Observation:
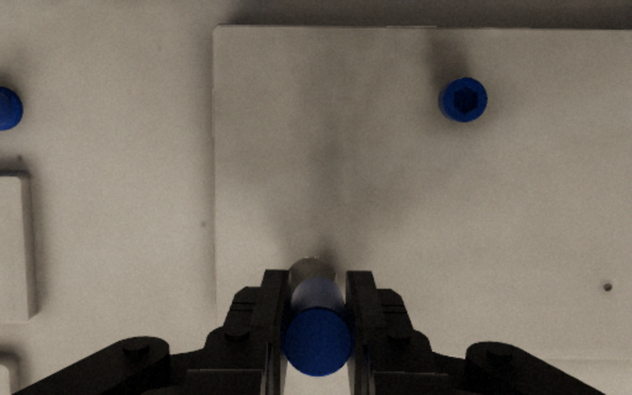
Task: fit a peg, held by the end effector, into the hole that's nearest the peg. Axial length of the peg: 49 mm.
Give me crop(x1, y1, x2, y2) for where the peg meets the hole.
crop(230, 185, 440, 395)
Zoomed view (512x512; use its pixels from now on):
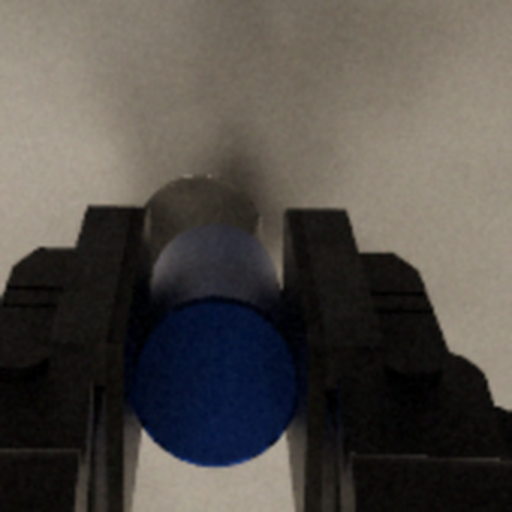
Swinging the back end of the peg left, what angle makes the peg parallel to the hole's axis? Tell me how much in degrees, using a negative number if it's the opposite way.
0
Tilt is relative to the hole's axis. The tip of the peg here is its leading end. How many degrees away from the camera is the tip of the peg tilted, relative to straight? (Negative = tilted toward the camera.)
8°
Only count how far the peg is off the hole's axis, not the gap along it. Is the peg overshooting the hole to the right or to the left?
right
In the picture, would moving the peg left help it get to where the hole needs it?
Yes
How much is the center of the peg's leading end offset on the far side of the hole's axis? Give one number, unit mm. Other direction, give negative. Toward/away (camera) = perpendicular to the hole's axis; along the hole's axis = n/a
4
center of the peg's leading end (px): [214, 285]
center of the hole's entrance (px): [199, 237]
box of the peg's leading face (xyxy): [152, 222, 277, 348]
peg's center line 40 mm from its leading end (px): [215, 360]
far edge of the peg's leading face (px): [212, 348]
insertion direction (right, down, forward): [0.01, -0.14, 0.99]
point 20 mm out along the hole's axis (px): [196, 285]
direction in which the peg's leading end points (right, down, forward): [0.00, -0.01, 1.00]
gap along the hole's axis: 8 mm
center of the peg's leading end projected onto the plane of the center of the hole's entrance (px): [215, 266]
